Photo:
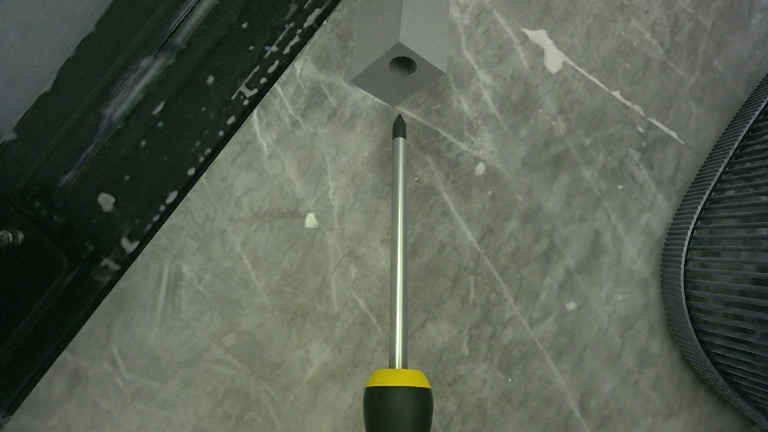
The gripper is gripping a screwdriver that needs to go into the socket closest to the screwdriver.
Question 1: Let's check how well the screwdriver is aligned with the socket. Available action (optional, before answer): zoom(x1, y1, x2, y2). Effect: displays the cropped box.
zoom(340, 20, 510, 190)
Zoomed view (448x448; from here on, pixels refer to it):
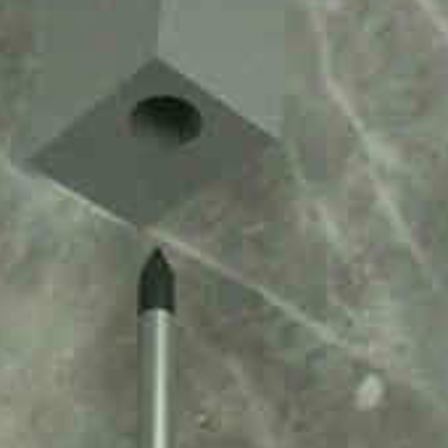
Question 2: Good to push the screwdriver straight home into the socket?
No. Tilt the screwdriver's tail end 4° to the left and 5° further from the camera, pivoting on its leading end. Shift the screwdriver 6.7 mm nearer to the camera. Then guide it straight in.
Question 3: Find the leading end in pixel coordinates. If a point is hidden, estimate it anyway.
(157, 248)
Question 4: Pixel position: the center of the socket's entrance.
(165, 122)
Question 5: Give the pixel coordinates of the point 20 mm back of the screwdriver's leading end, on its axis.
(156, 353)
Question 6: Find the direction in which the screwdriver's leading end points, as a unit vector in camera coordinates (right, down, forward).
[0.02, -0.90, 0.44]
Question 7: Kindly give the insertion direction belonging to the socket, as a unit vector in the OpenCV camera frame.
[0.09, -0.93, 0.36]
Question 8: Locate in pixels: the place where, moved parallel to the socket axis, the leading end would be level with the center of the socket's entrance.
(166, 150)
